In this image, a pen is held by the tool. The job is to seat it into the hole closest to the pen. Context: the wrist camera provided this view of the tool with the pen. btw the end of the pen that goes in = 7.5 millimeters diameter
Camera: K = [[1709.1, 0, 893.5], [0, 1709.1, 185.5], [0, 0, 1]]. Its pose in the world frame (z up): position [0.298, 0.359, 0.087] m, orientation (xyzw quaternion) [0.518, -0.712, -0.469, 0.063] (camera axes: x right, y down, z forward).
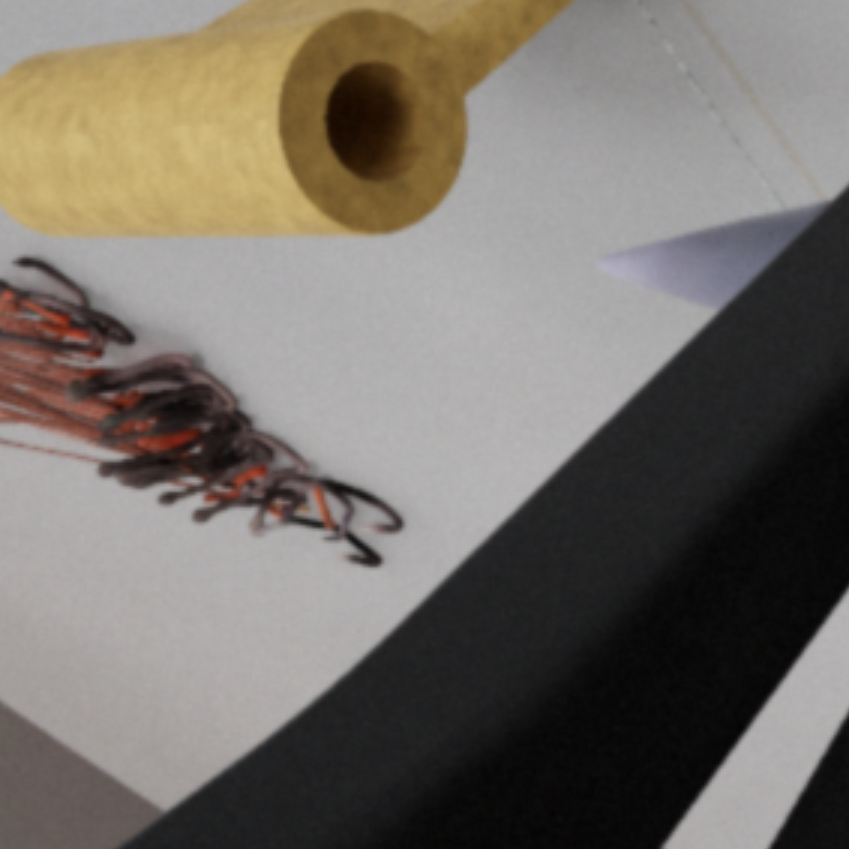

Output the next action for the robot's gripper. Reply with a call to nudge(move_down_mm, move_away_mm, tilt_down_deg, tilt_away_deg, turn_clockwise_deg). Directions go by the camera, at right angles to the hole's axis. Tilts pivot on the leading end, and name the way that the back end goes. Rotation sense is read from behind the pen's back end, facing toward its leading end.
nudge(-9.0, 8.9, -1, 5, 0)
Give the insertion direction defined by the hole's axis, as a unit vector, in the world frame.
[0.00, 1.00, 0.00]
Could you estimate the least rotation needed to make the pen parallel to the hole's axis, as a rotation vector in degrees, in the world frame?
[4, 0, -3]
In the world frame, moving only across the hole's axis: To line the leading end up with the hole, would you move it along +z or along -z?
-z
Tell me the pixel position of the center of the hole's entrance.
(377, 121)
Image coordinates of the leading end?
(602, 264)
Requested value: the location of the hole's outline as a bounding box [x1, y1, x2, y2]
[324, 60, 427, 182]
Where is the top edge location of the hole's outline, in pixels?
(375, 60)
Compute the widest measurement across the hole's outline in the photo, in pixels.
122 px
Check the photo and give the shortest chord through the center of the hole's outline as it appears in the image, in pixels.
101 px
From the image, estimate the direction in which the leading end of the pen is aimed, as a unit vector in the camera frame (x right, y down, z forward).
[-0.74, 0.01, 0.67]
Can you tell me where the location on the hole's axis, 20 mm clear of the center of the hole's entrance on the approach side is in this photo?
(577, 107)
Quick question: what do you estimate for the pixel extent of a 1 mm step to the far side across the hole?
12.3
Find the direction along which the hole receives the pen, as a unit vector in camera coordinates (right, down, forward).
[-0.80, 0.02, 0.60]
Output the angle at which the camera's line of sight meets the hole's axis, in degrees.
36 degrees
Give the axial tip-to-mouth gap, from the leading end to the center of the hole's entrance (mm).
31.1 mm
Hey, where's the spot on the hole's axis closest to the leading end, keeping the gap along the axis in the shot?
(710, 97)
